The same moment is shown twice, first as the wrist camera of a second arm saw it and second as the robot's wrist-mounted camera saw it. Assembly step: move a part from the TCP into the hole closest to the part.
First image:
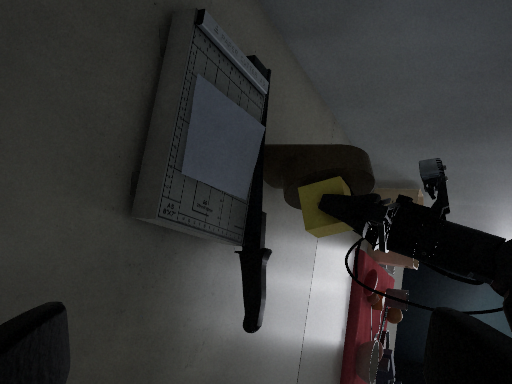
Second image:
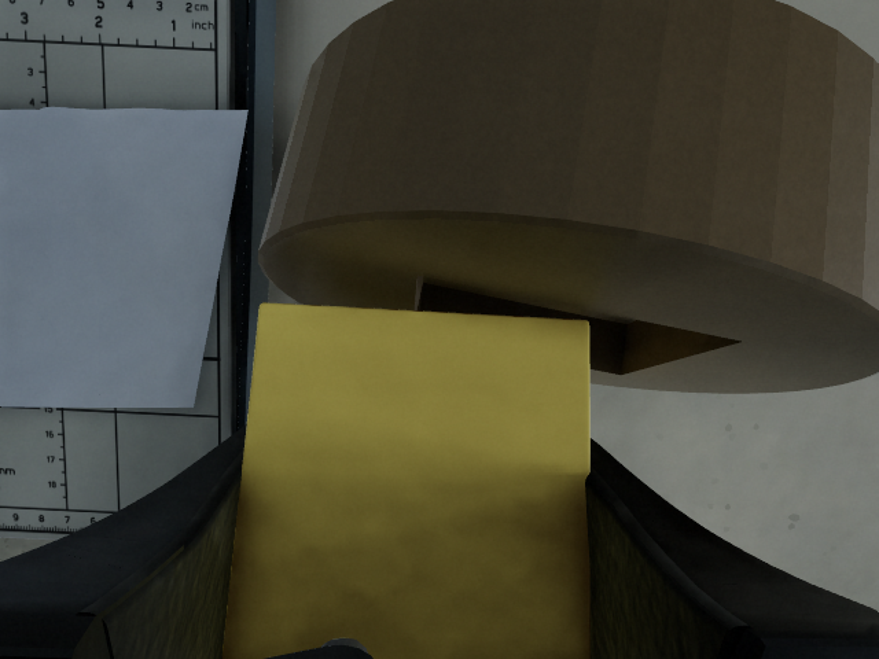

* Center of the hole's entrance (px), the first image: (329, 191)
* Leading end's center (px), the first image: (324, 187)
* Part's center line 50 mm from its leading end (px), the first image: (331, 222)
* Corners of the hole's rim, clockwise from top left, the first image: (303, 188), (344, 177), (354, 194), (315, 204)
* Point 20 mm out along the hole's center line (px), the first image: (331, 204)
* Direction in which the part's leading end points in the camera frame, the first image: [-0.15, -0.93, 0.33]
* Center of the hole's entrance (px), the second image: (542, 336)
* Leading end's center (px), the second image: (422, 336)
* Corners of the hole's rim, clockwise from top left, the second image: (416, 274), (743, 341), (620, 375), (412, 333)
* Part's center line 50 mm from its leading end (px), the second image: (411, 563)
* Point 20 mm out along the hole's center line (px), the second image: (528, 421)
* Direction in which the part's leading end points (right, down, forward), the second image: [0.04, -0.98, 0.18]
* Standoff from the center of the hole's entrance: 5 mm
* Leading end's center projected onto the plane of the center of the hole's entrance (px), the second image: (427, 314)
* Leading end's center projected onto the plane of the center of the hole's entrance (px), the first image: (323, 184)

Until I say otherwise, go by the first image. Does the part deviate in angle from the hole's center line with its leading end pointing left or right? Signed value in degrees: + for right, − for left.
-1

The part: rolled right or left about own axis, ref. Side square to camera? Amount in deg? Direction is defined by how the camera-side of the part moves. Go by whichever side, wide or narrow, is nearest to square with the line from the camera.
Left, 11°

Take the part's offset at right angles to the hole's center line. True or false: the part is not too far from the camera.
True

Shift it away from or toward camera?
Away

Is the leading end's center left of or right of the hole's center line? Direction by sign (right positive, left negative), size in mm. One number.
-6

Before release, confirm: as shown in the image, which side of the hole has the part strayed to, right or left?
Left

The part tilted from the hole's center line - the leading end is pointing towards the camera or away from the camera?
Towards
